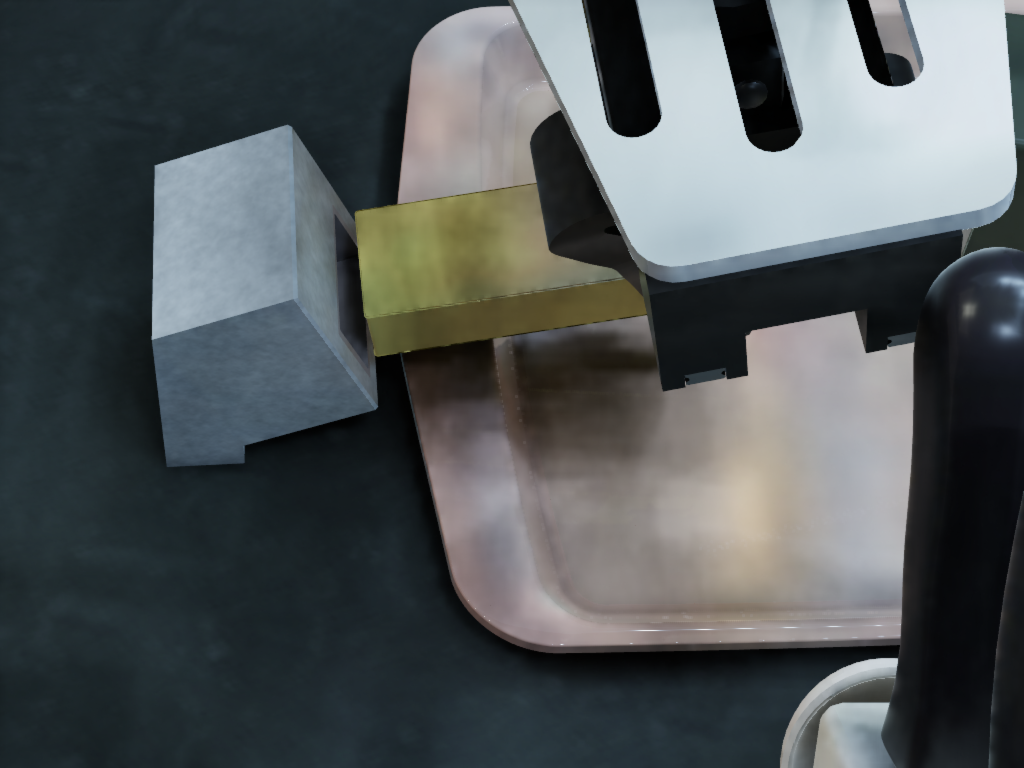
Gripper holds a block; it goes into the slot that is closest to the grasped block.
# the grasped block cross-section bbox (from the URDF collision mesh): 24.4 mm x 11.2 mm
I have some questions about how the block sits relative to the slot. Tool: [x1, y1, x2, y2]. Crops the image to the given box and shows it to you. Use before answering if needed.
[270, 70, 630, 430]
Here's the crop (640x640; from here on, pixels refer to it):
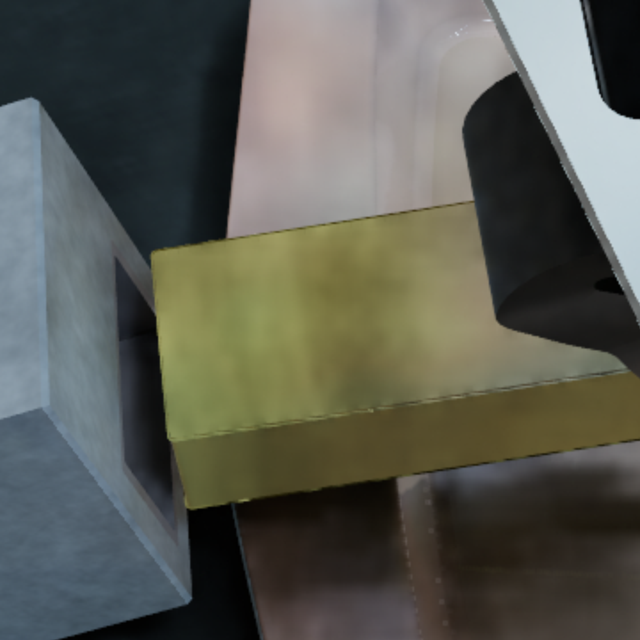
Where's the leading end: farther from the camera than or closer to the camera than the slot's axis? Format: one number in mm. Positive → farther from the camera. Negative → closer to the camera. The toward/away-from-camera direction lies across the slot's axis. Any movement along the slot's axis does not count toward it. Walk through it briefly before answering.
Leading end at (167, 379), slot at (144, 392)
Gap along the axis ≈ 3.3 mm
Pushed straight in, it lands at (136, 388)
Its miss has a component of 6.5 px closer to the camera
Scale that way ≈ 2.88 px/mm
Offset = 6.5 / 2.88 = 2.3 mm
Answer: -2.3
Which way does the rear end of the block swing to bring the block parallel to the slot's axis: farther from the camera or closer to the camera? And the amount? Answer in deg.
12° closer
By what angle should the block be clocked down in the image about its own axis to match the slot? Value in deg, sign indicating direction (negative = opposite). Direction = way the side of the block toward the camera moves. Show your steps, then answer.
Across its leading end, its midline runs from (158, 285) to (176, 477)
Matched to the slot, that would run from (158, 283) to (177, 478)
So it's rolled about 1° up in the image
Answer: 1
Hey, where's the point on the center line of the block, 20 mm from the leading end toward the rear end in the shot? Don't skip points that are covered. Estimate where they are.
(369, 348)
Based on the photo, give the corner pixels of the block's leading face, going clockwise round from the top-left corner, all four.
(149, 248), (167, 321), (185, 512), (167, 441)
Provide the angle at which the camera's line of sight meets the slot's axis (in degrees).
74
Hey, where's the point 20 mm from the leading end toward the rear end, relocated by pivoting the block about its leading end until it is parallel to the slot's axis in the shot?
(359, 324)
